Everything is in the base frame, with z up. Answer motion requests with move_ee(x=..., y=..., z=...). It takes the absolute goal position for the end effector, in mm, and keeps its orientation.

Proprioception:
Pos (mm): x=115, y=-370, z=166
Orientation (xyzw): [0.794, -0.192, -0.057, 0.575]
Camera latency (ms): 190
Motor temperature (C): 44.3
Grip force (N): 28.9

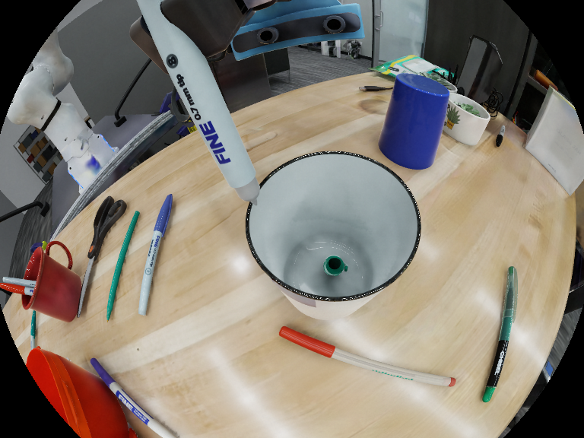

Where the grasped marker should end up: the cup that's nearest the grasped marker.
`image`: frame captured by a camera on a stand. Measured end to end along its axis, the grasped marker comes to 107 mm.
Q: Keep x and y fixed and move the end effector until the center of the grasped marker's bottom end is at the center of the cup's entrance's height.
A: move_ee(x=115, y=-370, z=161)
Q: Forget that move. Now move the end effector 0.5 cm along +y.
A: move_ee(x=115, y=-365, z=166)
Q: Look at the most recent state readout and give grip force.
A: 28.9 N
